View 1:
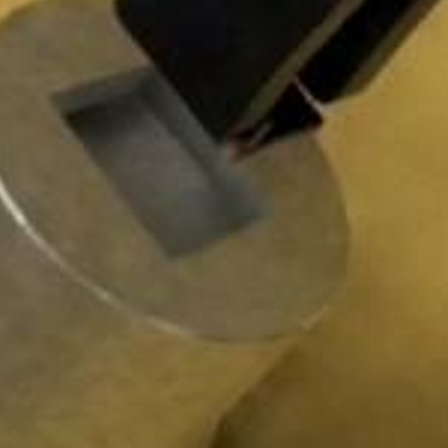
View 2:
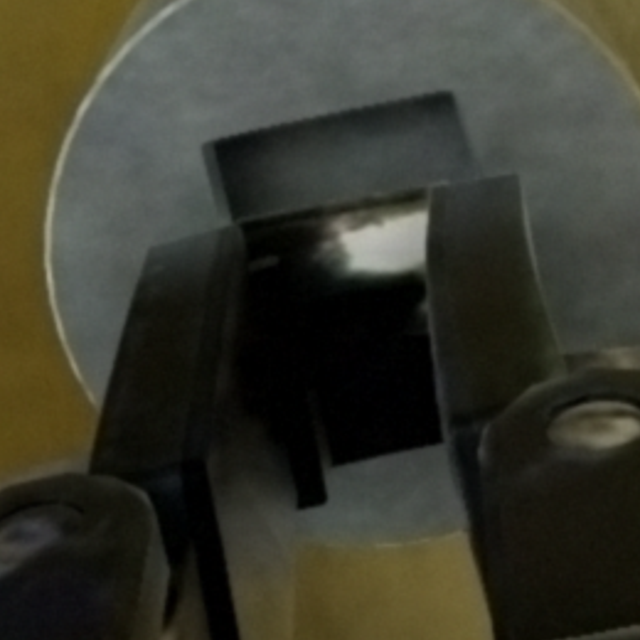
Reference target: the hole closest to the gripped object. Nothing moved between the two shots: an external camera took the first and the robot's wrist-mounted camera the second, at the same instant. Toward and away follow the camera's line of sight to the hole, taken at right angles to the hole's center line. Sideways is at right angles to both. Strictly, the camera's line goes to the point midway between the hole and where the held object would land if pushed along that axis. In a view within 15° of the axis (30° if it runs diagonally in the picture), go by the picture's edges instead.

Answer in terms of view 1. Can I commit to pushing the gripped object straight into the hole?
Yes. It's lined up and straight, so guide it straight in.
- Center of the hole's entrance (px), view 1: (166, 154)
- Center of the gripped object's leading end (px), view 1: (225, 83)
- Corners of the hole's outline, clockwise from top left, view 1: (45, 95), (163, 59), (284, 212), (168, 260)
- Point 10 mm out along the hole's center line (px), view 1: (206, 105)
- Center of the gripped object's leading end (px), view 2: (373, 323)
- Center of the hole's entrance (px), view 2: (365, 257)
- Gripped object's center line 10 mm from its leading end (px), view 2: (370, 380)
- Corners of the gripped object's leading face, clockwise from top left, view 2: (234, 215), (460, 175), (508, 429), (289, 466)
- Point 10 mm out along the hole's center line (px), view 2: (365, 305)
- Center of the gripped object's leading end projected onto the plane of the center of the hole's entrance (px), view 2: (372, 254)
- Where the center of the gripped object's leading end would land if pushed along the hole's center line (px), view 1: (168, 152)
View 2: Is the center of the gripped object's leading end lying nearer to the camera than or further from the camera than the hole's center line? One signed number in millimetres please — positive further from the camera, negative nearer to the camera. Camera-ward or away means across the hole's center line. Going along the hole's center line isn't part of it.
-0.3
